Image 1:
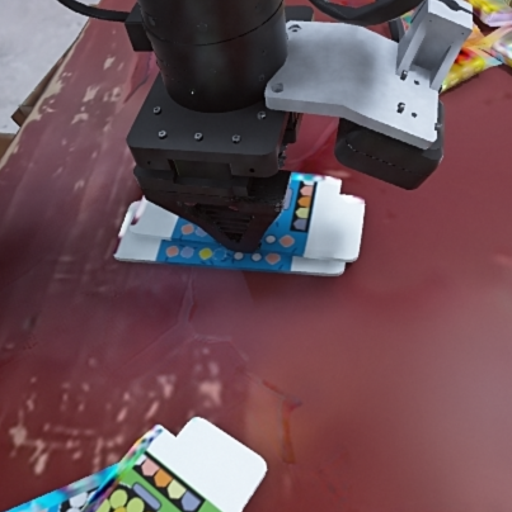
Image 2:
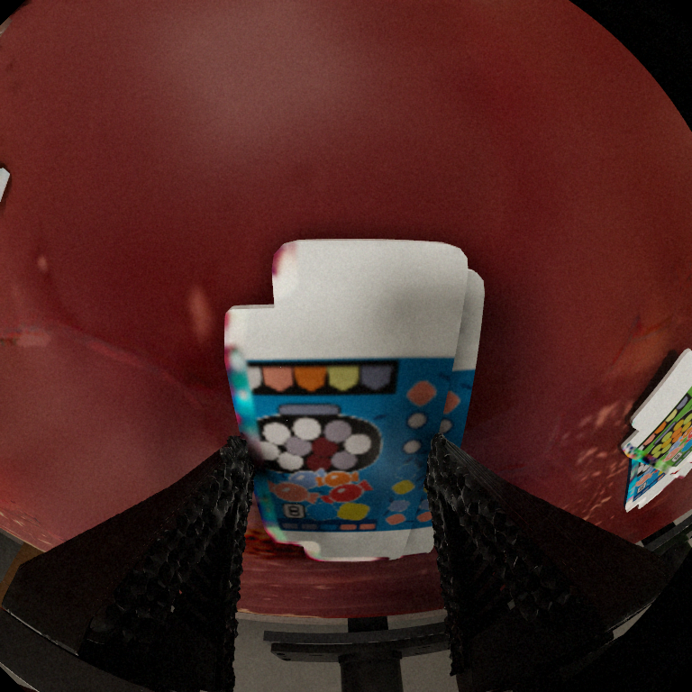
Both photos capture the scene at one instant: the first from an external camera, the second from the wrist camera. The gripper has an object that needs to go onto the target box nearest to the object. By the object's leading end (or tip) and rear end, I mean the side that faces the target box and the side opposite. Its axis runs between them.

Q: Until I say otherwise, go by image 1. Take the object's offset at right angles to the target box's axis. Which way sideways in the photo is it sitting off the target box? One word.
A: right
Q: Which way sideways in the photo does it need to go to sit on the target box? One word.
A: left
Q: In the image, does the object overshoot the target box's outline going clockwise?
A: Yes.
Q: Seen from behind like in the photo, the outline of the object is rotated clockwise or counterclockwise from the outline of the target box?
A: clockwise
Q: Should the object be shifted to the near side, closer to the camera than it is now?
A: Yes
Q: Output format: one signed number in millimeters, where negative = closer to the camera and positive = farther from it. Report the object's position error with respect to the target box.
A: 7.7
